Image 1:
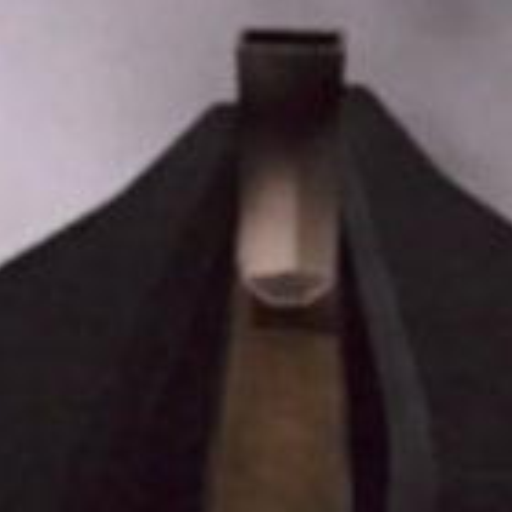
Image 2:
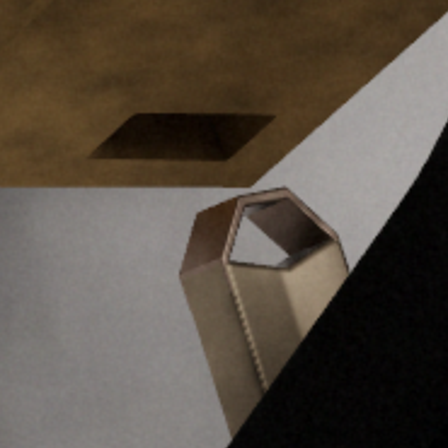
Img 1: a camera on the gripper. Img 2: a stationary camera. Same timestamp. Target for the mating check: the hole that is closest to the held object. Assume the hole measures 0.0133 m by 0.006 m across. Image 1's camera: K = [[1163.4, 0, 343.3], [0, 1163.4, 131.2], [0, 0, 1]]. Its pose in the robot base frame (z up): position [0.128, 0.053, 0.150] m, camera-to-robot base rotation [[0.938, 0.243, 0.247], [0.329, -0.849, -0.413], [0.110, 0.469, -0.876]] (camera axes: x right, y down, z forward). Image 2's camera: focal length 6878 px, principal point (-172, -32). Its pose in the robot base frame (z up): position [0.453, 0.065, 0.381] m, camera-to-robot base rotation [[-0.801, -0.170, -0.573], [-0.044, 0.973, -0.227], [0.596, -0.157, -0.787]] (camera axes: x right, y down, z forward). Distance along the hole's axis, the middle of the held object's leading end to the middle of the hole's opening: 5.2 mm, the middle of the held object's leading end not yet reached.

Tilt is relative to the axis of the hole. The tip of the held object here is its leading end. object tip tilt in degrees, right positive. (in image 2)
5
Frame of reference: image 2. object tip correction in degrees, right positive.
-5
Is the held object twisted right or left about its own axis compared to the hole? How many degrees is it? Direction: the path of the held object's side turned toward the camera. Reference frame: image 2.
0°
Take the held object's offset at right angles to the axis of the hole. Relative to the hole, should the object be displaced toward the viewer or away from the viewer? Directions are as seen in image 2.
Toward the viewer
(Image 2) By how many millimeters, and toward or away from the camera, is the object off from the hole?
1.7 mm away from the camera.
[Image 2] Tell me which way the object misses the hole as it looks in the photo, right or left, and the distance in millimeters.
Right, 2.0 millimeters
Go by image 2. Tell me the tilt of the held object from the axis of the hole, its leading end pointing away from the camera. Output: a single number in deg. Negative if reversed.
-16
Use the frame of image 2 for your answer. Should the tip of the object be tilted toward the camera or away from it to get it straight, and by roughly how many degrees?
Away from the camera, 16°
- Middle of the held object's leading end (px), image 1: (288, 292)
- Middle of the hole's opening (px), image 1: (302, 312)
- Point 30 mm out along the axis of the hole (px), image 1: (346, 178)
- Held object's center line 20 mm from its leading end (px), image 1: (289, 167)
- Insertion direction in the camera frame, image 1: [-0.19, 0.61, 0.77]
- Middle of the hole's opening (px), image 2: (181, 137)
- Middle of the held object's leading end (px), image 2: (241, 199)
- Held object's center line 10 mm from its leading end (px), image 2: (285, 340)
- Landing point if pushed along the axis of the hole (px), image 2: (213, 134)
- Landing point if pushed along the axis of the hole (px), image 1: (282, 312)
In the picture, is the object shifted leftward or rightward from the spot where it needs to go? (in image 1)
It's shifted leftward.
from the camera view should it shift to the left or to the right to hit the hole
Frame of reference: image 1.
to the right
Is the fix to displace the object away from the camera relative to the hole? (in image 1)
Yes
